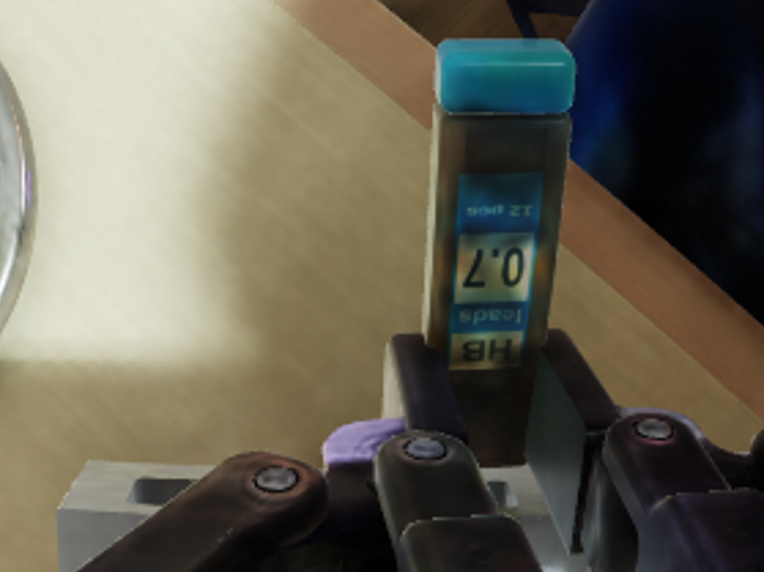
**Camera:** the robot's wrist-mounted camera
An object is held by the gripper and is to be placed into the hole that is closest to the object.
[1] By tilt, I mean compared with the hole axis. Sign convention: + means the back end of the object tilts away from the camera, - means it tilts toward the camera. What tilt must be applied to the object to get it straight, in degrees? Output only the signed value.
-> +21

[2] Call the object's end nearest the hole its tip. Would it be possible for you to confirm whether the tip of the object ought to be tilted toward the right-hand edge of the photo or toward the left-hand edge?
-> It ought to be tilted toward the right-hand edge.

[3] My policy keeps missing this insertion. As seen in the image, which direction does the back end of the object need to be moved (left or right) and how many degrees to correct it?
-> Left, 2 degrees

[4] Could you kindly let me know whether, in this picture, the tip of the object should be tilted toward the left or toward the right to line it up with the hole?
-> The tip should be tilted toward the right.

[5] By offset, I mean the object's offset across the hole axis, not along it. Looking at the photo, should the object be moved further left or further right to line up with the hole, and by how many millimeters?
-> Further left, 3.3 mm

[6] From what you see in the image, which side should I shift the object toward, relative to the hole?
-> The left

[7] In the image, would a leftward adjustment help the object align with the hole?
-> Yes
